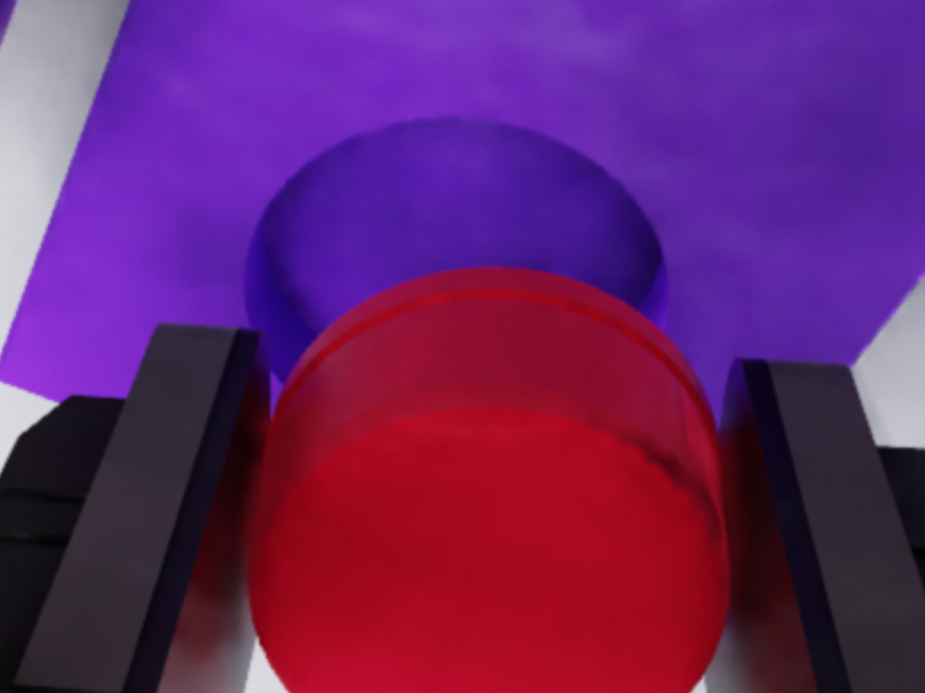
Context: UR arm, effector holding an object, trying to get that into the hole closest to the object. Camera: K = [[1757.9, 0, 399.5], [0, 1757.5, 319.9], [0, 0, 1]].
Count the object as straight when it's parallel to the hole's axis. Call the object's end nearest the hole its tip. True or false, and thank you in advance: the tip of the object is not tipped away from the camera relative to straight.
False
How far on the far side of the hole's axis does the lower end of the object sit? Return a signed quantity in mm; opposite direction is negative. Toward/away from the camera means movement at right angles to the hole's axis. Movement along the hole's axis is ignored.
-2.2
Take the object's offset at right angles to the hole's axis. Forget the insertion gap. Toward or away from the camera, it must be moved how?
Away from the camera
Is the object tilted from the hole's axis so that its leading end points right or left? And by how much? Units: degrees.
0.8° left
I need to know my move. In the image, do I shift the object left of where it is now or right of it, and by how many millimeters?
Left of it, 3.7 mm
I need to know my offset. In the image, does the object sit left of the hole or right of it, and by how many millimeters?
Right of it, 3.7 mm
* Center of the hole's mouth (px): [454, 302]
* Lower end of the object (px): [490, 468]
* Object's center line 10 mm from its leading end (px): [486, 560]
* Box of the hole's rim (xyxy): [244, 118, 668, 462]
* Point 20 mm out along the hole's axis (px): [433, 482]
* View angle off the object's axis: 34.4°
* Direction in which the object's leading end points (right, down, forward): [0.07, -0.49, 0.87]
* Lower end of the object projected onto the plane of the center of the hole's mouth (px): [505, 284]
